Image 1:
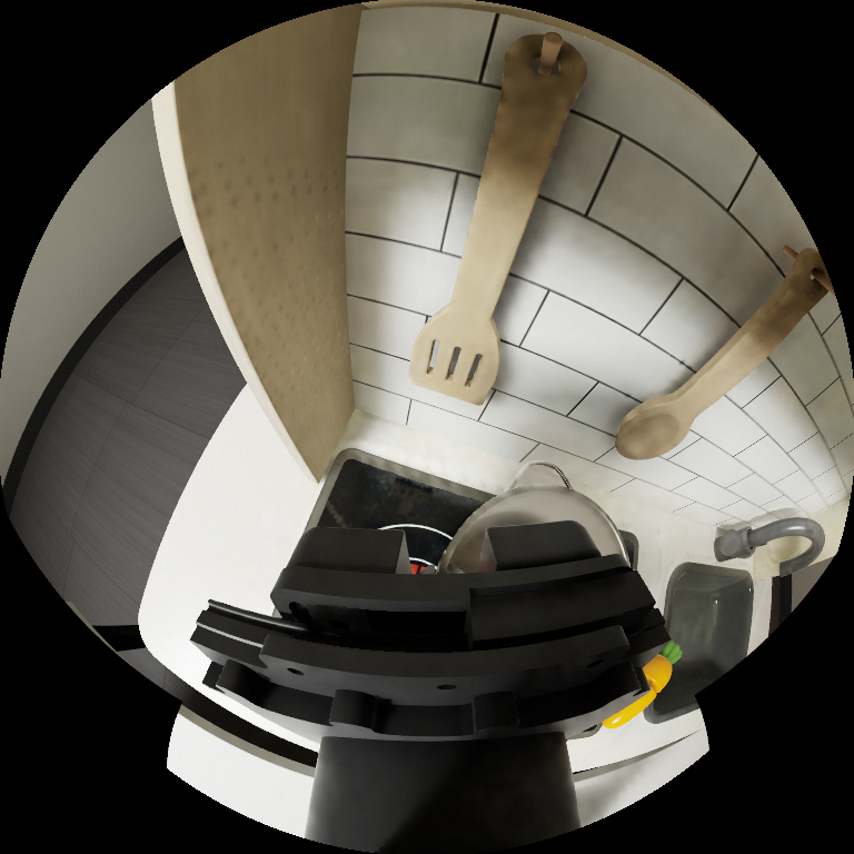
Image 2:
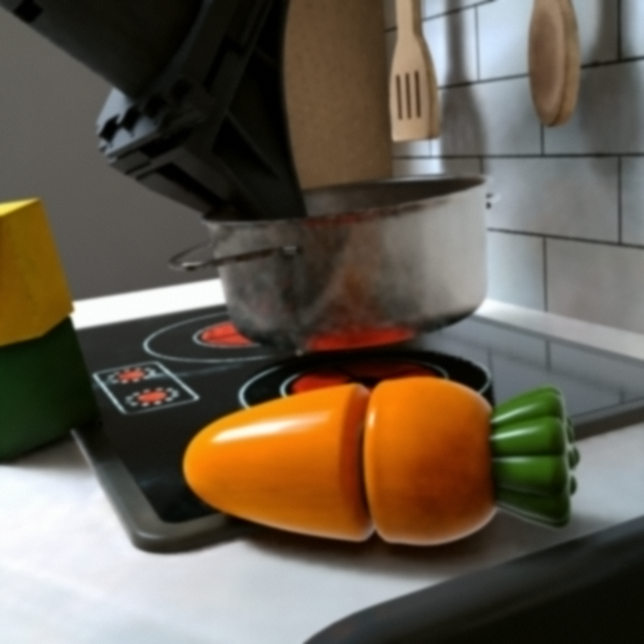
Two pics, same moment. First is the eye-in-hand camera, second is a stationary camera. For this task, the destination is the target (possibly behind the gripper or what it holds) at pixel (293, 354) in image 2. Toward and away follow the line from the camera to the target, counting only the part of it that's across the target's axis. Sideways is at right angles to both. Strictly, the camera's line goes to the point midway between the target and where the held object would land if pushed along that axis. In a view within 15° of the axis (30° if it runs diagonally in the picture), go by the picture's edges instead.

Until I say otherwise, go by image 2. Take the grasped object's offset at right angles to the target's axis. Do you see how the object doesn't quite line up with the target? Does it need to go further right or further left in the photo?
It needs to go further left.
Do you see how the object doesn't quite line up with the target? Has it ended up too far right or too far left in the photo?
It's ended up too far right.
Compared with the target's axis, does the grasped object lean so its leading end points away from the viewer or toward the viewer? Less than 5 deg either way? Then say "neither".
neither
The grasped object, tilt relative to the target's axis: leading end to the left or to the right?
right
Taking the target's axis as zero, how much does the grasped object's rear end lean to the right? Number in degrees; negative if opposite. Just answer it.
-2.4
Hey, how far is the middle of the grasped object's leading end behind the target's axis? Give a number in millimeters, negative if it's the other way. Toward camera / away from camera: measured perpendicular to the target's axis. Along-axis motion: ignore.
5.8
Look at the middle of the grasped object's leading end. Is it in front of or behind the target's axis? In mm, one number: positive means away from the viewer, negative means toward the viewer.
5.8
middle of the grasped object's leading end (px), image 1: [511, 589]
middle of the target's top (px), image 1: [485, 626]
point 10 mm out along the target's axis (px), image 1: [490, 628]
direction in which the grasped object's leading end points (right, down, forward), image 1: [-0.13, 0.44, 0.89]
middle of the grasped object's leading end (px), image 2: [359, 317]
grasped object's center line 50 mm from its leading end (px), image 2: [345, 200]
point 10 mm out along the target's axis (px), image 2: [290, 331]
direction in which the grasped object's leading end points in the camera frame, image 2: [0.13, 0.96, 0.24]
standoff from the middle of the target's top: 12.2 mm
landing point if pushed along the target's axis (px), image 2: [362, 344]
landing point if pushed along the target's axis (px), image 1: [504, 588]
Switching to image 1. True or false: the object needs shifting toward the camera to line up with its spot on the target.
True
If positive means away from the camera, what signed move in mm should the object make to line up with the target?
-6.0 mm
